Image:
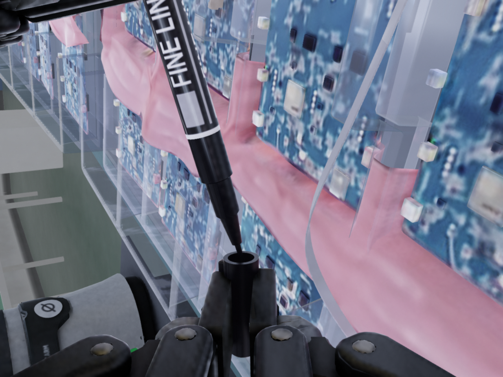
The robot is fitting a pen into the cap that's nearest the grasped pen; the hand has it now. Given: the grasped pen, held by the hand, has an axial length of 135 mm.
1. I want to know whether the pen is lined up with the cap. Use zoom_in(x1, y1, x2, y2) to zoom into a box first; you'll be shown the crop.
zoom_in(140, 150, 270, 280)
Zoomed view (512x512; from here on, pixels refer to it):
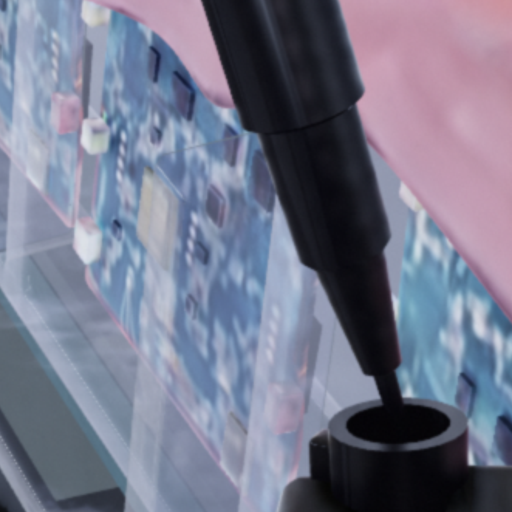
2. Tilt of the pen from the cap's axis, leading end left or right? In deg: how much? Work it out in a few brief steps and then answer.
Leading end at (397, 415)
30 mm back along its center line: (289, 62)
If it were straight, that would be at (385, 40)
The difference has a component of 96.2 px left
At about 13.59 px/mm, that's 96.2 / 13.59 = 7.1 mm
Its rear end leans asin(7.1 / 30) = 14° that way, so its leading end points right
Answer: 14 deg right
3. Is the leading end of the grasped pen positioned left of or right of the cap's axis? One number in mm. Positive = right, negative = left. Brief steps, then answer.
Leading end at (397, 415), cap at (398, 424)
Gap along the axis ≈ 0.5 mm
Pushed straight in, it lands at (397, 422)
Its miss has a component of 0.6 px left
Scale that way ≈ 12.81 px/mm
Offset = 0.6 / 12.81 = 0.0 mm
Answer: 0.0
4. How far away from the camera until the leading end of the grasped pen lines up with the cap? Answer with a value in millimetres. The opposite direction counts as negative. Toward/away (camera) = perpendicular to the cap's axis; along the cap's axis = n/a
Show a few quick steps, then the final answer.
Leading end at (397, 415), cap at (398, 424)
Gap along the axis ≈ 0.5 mm
Pushed straight in, it lands at (397, 422)
Its miss has a component of 2.5 px away from the camera
Scale that way ≈ 5.12 px/mm
Offset = 2.5 / 5.12 = 0.5 mm
Answer: -0.5
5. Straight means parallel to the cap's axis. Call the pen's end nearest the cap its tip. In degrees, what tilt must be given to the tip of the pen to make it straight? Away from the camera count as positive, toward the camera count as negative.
-4°
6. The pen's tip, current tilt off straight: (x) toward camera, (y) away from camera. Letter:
y
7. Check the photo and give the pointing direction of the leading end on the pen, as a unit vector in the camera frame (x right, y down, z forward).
[0.26, 0.91, 0.34]
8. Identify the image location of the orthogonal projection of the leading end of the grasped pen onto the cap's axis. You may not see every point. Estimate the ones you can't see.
(397, 418)
